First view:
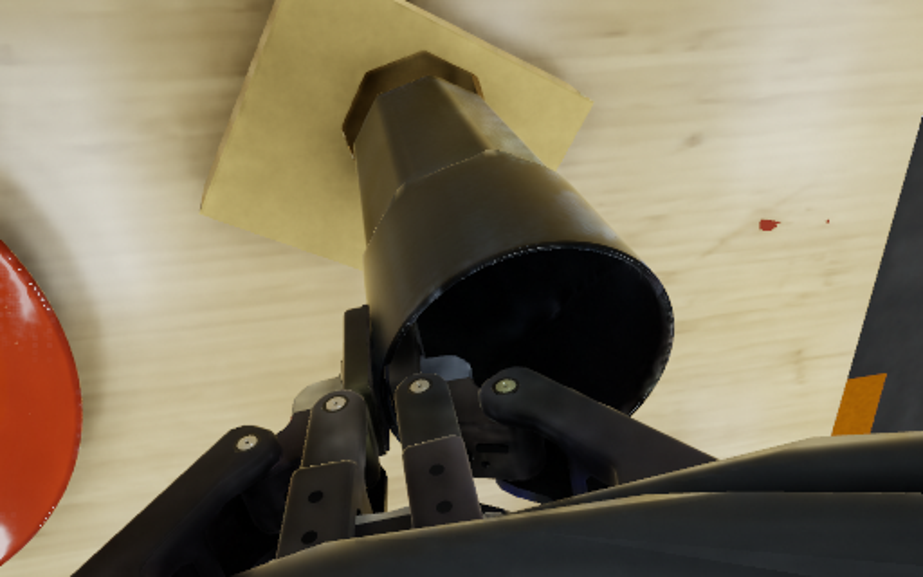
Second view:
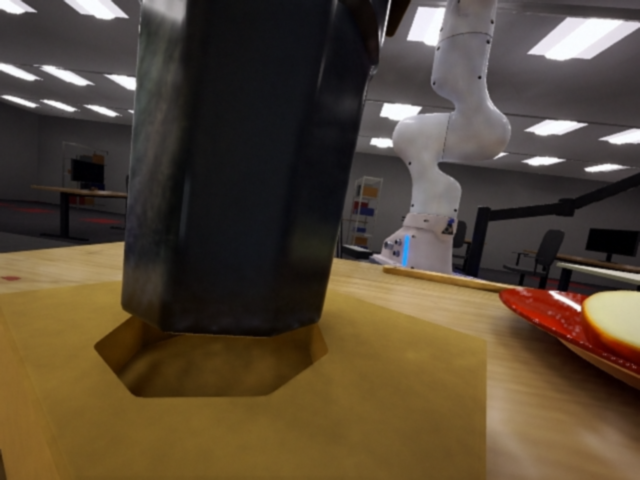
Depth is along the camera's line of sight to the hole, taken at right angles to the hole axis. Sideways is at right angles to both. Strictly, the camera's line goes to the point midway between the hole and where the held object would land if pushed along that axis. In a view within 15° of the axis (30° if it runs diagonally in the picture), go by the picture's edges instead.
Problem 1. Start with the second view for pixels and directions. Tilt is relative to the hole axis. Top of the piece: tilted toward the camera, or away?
Away
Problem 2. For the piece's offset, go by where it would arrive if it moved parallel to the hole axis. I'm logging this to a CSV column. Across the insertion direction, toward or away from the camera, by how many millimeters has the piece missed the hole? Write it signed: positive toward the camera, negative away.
-4
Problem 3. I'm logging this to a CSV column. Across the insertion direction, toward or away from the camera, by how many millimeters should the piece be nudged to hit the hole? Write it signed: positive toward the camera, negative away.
4
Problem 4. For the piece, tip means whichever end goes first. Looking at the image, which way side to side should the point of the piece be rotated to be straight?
Right
